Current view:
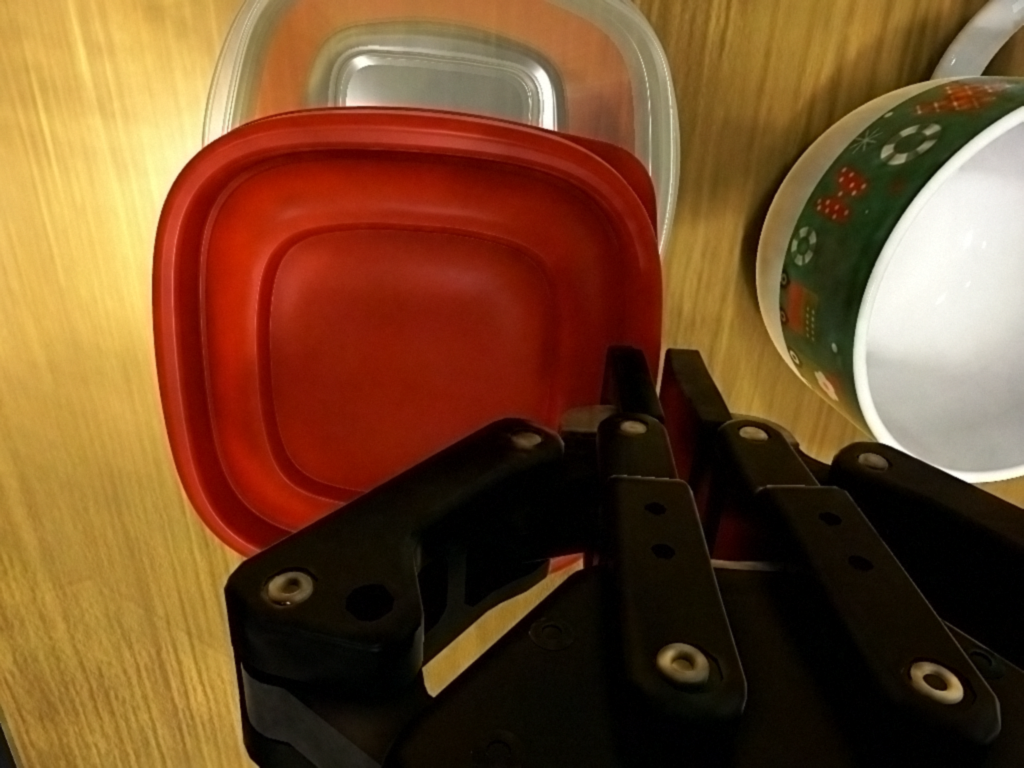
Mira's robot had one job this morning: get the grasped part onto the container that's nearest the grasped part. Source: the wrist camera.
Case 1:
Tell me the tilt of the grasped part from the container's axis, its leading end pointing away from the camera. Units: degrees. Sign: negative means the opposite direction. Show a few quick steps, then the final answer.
Leading end at (421,358)
10 mm back along its center line: (417,373)
If it were straight, that would be at (424,374)
The difference has a component of 3.8 px nearer to the camera
At about 4.05 px/mm, that's 3.8 / 4.05 = 0.9 mm
Its rear end leans asin(0.9 / 10) = 5° that way, so its leading end points further from the camera
=> 5

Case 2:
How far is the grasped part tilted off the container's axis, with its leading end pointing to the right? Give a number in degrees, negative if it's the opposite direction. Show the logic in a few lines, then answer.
Leading end at (421,358)
10 mm back along its center line: (417,373)
If it were straight, that would be at (424,374)
The difference has a component of 6.2 px to the left
At about 4.44 px/mm, that's 6.2 / 4.44 = 1.4 mm
Its rear end leans asin(1.4 / 10) = 8° that way, so its leading end points to the right
=> 8

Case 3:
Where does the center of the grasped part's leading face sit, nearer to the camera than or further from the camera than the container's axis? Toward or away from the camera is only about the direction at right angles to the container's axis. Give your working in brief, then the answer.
Leading end at (421,358), container at (458,212)
Gap along the axis ≈ 19.4 mm
Pushed straight on, it lands at (416,329)
Its miss has a component of 99.7 px further from the camera
Scale that way ≈ 3.81 px/mm
Offset = 99.7 / 3.81 = 26.2 mm
=> further
